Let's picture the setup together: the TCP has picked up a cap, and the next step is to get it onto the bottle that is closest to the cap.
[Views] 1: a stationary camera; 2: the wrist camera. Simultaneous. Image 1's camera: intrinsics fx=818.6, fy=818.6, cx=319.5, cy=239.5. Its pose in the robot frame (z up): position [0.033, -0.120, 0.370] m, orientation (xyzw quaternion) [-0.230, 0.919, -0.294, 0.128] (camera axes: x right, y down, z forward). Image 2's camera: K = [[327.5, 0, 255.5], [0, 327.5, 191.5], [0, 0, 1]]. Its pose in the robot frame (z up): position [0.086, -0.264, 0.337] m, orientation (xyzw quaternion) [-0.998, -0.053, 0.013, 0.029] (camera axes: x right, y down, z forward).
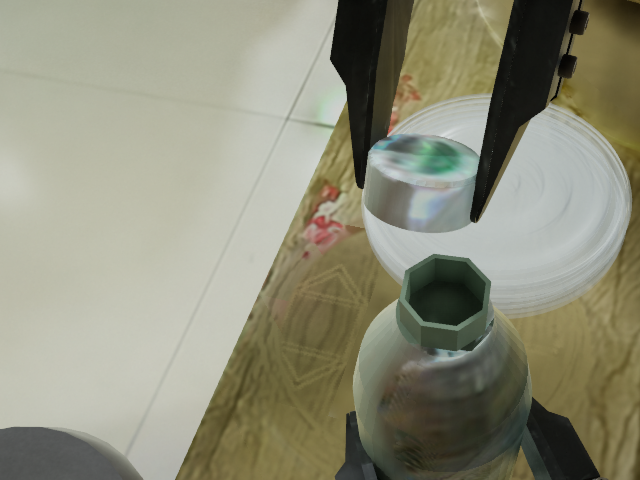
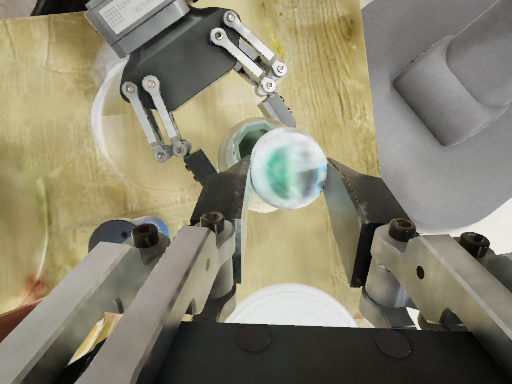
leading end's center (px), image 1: (419, 205)
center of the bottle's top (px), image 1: (445, 290)
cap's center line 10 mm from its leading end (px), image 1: (424, 171)
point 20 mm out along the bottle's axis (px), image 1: (447, 246)
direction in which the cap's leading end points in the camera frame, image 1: [-0.08, 0.85, 0.51]
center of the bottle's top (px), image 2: (259, 145)
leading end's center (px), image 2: (286, 163)
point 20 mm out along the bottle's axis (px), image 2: (258, 135)
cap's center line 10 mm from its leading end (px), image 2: (287, 170)
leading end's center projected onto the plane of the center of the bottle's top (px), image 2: (283, 169)
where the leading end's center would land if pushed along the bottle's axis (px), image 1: (419, 247)
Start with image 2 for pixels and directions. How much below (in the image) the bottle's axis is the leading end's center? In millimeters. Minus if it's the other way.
11
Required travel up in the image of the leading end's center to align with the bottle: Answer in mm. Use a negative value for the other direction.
11
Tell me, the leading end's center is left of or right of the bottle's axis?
right
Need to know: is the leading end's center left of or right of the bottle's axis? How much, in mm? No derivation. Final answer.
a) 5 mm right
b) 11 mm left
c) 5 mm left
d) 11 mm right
d
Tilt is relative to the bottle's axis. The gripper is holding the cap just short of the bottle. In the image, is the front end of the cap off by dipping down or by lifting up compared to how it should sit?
up
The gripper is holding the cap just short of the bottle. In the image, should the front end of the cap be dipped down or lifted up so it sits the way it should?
down
